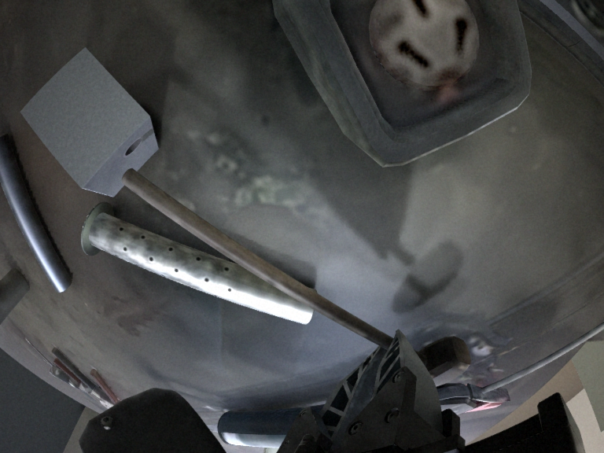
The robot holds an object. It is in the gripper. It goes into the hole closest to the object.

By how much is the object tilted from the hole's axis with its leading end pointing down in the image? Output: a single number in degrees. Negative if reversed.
9
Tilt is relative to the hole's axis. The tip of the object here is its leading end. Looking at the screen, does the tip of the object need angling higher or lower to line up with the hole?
Higher
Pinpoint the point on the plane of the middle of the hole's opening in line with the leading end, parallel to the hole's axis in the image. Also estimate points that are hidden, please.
x=114, y=162
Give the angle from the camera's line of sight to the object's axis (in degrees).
71 degrees
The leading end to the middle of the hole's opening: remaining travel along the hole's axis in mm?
7.4 mm
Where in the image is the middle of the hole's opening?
x=133, y=147
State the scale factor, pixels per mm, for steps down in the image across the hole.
2.4
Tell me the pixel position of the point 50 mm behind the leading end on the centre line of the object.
x=227, y=243
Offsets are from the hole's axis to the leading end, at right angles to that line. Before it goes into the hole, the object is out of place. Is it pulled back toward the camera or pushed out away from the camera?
Pulled back
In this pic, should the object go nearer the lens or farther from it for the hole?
Farther
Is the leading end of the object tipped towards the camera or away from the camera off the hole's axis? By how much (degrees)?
Away, 5 degrees
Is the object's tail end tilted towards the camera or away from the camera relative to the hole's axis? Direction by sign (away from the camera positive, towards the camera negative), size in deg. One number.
-5
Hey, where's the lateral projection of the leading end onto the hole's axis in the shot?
x=144, y=158
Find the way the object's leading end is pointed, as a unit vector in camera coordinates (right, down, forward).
[-0.79, -0.54, -0.28]
